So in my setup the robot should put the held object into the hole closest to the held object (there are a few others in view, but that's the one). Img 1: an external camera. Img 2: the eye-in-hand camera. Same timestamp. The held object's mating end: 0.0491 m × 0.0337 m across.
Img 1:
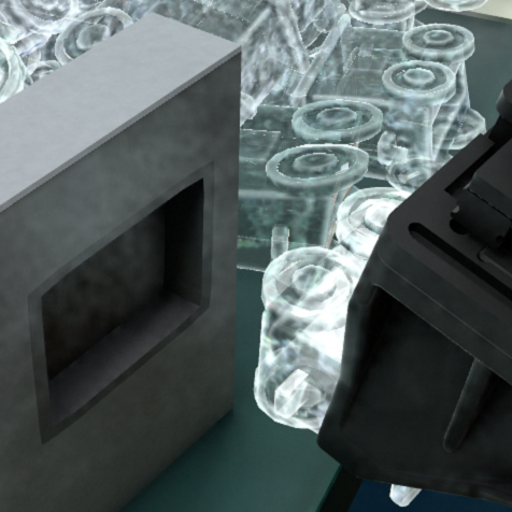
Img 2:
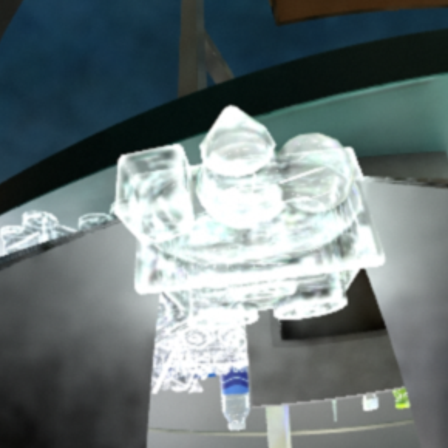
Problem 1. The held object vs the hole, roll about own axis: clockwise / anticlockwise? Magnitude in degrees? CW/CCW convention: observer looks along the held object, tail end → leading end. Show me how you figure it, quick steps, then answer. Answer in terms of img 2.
Across its leading end, its midline runs from [209, 284] to [316, 268]
Matched to the hole, that would run from [209, 282] to [317, 270]
So it's rolled about 2° anticlockwise
So: 2 degrees anticlockwise

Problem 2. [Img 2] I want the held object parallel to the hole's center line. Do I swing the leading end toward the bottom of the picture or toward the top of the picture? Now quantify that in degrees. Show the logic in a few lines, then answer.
Leading end at [262, 277]
50 mm back along its center line: [243, 203]
If it were straight, that would be at [245, 218]
The difference has a component of 16.2 px toward the top of the picture
At about 4.34 px/mm, that's 16.2 / 4.34 = 3.7 mm
Its tail end leans asin(3.7 / 50) = 4° that way, so its leading end points toward the bottom of the picture
So: 4 degrees up

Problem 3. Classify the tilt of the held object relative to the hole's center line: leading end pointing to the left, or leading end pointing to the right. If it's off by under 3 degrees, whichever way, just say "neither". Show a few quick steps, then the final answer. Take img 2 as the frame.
Leading end at [262, 277]
50 mm back along its center line: [243, 203]
If it were straight, that would be at [245, 218]
The difference has a component of 1.6 px to the left
At about 4.75 px/mm, that's 1.6 / 4.75 = 0.3 mm
Its tail end leans asin(0.3 / 50) = 0° that way
So: neither
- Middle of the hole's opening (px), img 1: [129, 300]
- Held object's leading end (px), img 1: [302, 284]
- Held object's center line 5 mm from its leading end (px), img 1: [321, 294]
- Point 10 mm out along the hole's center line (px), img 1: [165, 318]
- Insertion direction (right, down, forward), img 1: [-0.78, -0.37, 0.50]
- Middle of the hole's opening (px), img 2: [340, 289]
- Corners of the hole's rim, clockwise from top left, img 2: [272, 253], [392, 238], [408, 325], [281, 342]
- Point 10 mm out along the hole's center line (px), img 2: [344, 283]
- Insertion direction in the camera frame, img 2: [0.17, 0.32, 0.93]
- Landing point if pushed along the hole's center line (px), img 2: [266, 291]
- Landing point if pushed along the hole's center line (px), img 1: [213, 243]

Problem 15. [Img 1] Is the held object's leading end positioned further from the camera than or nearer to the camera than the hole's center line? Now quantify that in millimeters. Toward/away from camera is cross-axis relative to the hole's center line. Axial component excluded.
23.2 mm further
